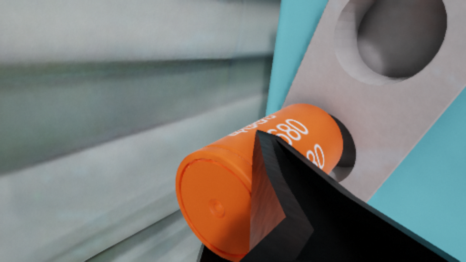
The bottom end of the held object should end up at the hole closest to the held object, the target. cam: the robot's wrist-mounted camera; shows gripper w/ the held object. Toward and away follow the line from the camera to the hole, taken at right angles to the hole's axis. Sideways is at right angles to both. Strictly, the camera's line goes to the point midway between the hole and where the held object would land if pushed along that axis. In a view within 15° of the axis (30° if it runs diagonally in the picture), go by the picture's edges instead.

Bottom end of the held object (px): [304, 139]
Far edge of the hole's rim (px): [289, 162]
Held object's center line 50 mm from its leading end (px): [262, 173]
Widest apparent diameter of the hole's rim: 80 px
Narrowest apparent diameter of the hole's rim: 66 px
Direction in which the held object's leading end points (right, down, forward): [0.60, -0.29, 0.75]
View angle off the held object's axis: 30°
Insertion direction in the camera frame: [0.69, -0.25, 0.68]
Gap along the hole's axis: 3.5 mm
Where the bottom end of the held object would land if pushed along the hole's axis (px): [307, 138]
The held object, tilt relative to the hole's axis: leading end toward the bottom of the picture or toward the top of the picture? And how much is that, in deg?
Up, 5°
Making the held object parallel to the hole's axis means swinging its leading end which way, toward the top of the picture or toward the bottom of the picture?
Down
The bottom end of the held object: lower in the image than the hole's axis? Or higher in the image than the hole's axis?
Higher
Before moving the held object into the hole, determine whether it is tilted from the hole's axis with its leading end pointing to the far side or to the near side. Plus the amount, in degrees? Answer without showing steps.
Far side, 5°
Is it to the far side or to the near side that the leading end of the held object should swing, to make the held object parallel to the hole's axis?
Near side
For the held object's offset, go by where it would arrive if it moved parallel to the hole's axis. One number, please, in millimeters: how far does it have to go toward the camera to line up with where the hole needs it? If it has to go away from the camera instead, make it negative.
+1.7 mm
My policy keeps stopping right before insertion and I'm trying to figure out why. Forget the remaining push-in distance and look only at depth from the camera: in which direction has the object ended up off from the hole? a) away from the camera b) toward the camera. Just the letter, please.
a
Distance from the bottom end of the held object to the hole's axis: 8.1 mm
